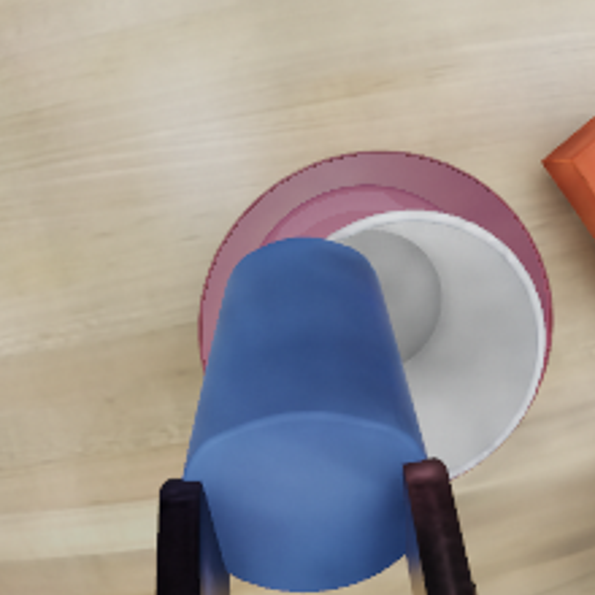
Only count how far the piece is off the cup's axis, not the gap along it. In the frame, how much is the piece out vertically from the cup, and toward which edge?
16.2 mm, toward the top edge

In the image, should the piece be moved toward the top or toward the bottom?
Bottom

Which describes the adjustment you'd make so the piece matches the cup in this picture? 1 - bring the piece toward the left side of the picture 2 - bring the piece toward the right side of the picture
2

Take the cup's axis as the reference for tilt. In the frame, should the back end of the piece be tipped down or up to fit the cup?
up

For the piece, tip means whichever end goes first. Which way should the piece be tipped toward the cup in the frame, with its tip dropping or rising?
dropping
